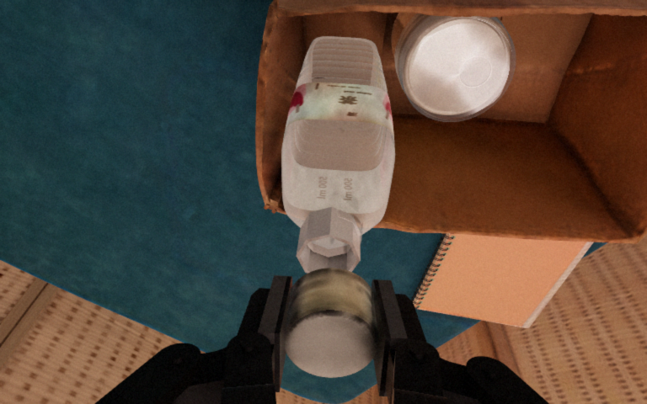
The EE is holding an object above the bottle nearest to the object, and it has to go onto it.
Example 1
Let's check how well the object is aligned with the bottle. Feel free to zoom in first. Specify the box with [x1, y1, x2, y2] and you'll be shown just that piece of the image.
[200, 194, 410, 404]
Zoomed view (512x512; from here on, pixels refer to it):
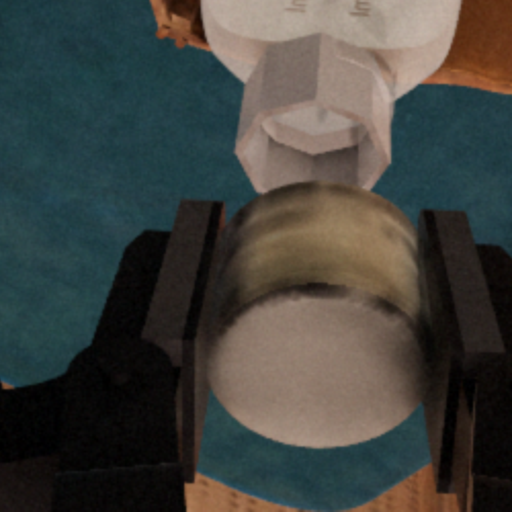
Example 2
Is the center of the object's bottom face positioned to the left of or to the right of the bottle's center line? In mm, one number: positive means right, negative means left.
2.1
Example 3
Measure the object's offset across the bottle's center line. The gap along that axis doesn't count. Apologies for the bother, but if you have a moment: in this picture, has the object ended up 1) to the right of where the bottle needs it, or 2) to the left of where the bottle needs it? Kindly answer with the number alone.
1
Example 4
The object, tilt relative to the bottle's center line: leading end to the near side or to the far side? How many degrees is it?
10° to the far side
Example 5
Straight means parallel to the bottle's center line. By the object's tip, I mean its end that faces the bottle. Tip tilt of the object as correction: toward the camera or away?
As correction, the tip should be tilted 10° toward the camera.
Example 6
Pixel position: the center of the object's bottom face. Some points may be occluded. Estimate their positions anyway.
[319, 266]
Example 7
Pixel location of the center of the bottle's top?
[312, 157]
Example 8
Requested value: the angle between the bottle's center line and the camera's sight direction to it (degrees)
45
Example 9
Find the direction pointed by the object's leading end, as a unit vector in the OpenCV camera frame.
[0.02, -0.46, 0.89]
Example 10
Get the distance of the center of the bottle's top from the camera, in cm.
17.7 cm
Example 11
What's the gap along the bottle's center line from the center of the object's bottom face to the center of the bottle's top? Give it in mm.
22.9 mm
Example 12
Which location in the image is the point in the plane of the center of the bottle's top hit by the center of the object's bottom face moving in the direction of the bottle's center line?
[324, 160]
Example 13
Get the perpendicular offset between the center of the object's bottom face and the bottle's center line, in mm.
2.2
